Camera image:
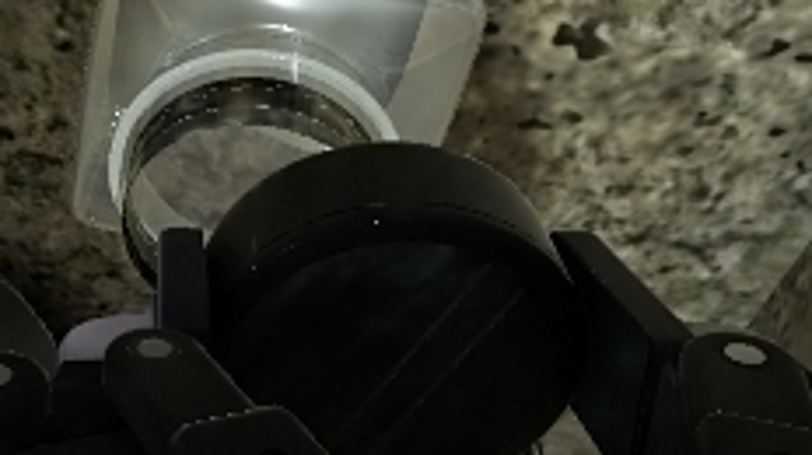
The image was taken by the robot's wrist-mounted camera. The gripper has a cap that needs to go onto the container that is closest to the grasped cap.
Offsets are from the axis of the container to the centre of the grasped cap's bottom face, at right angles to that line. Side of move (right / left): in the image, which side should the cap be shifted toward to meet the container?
Left
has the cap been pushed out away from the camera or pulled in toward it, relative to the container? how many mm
pulled in toward the camera, 4.1 mm
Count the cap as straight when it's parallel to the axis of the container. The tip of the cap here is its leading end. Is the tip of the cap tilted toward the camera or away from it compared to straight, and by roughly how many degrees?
Away from the camera, 2°
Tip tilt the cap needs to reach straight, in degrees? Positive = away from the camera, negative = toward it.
-2°
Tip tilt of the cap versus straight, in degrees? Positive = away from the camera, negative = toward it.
+2°
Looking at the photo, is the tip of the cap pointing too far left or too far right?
It's pointing too far left.
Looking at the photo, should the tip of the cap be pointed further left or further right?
It should be pointed further right.
